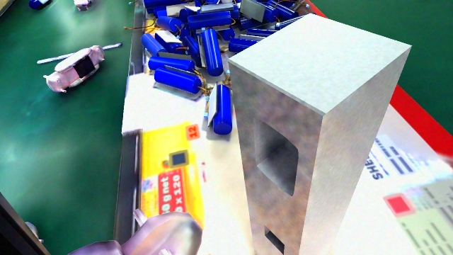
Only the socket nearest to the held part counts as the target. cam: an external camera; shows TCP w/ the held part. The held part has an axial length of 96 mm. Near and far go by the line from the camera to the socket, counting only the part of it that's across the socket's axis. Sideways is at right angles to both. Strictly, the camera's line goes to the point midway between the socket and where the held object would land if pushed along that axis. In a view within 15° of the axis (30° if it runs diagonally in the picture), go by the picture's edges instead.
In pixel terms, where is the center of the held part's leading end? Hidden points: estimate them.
(195,221)

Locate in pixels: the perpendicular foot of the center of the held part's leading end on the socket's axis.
(194,222)

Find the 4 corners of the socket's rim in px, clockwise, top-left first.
(251,113), (299,146), (294,200), (256,167)

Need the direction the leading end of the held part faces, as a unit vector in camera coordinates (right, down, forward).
[0.74, -0.61, 0.28]

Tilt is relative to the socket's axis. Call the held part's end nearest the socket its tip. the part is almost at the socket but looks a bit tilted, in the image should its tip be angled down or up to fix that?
its tip should be angled down.

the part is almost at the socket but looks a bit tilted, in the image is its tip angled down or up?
its tip is angled up.

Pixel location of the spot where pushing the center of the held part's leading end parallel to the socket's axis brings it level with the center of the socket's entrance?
(280,154)

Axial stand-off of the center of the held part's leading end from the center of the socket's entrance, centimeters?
3.6 cm

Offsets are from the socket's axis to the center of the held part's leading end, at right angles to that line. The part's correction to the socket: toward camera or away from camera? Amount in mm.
Away from camera, 6 mm.

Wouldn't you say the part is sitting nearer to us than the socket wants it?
Yes

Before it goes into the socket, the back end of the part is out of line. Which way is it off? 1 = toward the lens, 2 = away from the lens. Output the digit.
2

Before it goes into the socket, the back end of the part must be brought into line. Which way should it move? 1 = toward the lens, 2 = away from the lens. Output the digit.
1

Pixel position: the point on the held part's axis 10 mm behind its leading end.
(169,245)

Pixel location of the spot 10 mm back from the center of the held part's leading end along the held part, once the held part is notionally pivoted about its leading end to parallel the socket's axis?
(167,244)

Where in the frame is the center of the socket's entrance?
(274,158)

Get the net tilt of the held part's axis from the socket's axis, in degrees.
7.5
